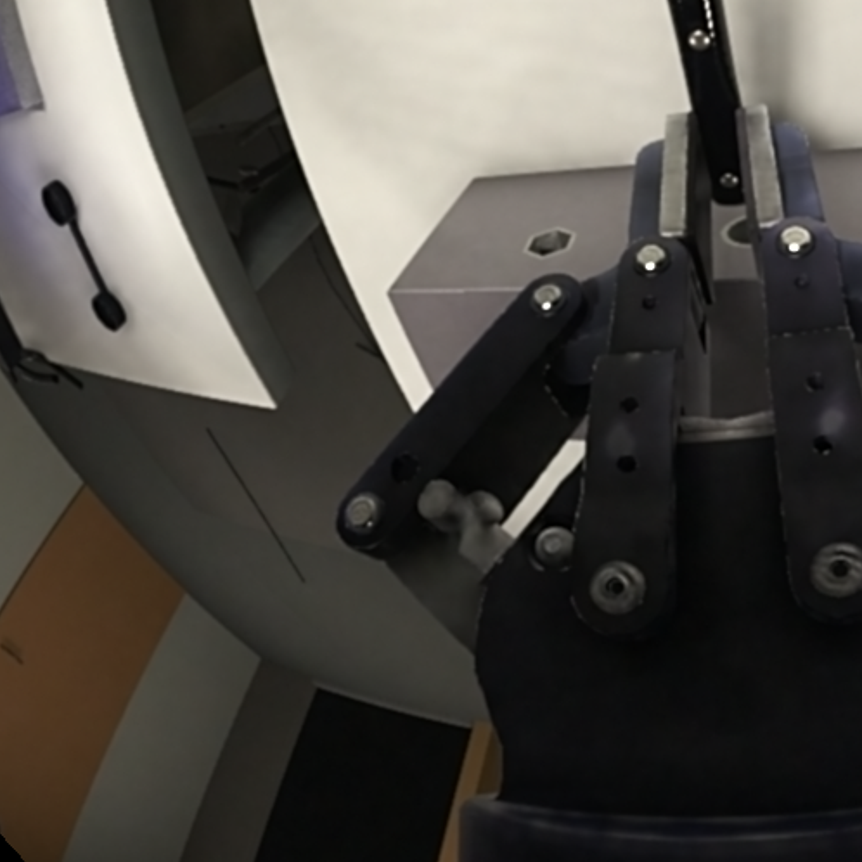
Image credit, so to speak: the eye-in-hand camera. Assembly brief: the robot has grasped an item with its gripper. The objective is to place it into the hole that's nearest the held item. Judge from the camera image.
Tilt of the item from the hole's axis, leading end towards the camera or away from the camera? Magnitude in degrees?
19° away
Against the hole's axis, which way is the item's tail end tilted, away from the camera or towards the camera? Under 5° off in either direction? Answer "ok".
Towards
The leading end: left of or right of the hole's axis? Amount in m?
0.005 m left
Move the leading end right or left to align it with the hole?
Right
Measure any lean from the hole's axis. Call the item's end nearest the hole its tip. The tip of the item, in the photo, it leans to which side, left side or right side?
right
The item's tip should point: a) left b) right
a
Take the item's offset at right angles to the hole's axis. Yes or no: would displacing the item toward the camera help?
No
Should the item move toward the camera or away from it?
away
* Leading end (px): (736, 202)
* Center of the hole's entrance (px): (760, 230)
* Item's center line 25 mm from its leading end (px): (721, 128)
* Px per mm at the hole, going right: 3.8
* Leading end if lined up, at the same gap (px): (755, 191)
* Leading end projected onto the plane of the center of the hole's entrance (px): (741, 241)
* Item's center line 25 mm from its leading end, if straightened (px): (724, 109)
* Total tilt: 19°
